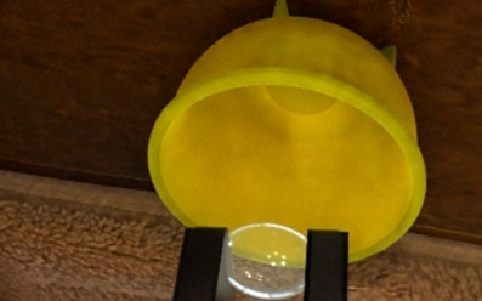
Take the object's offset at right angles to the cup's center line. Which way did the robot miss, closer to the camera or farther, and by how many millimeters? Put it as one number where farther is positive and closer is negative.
-4.9 mm
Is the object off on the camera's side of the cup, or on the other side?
the camera's side
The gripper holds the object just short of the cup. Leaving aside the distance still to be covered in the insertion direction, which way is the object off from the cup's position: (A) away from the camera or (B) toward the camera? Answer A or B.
B
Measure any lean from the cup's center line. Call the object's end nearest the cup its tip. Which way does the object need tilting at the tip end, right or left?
Right
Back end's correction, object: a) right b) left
b
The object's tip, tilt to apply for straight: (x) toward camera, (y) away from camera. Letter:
x
